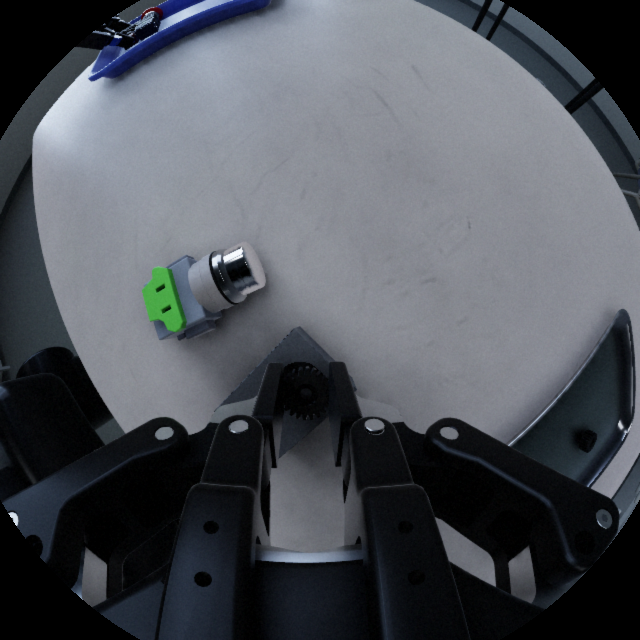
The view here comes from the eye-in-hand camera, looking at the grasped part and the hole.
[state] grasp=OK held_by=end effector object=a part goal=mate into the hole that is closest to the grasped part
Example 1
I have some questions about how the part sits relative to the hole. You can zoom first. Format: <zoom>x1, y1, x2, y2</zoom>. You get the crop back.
<zoom>220, 310, 350, 440</zoom>
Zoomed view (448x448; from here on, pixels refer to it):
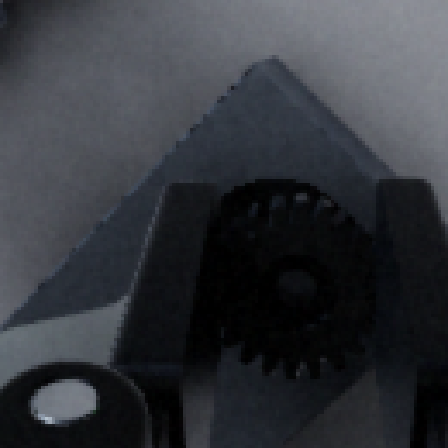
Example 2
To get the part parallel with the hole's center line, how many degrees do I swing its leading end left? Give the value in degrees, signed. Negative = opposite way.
-2
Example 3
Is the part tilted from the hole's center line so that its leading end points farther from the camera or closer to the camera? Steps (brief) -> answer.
If it were straight, the part would be seen about 18° from end-on
It's seen about 10° from end-on
Its tail end leans 18 - 10 = 8° closer to the camera, so its leading end points farther from the camera
Final answer: Farther
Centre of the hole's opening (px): (277, 261)
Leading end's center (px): (296, 275)
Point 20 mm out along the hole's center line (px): (259, 309)
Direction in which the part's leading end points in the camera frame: [-0.05, 0.11, 0.99]
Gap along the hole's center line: 5.3 mm
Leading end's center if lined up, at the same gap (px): (273, 272)
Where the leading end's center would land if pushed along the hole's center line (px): (299, 264)
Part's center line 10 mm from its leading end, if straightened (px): (289, 299)
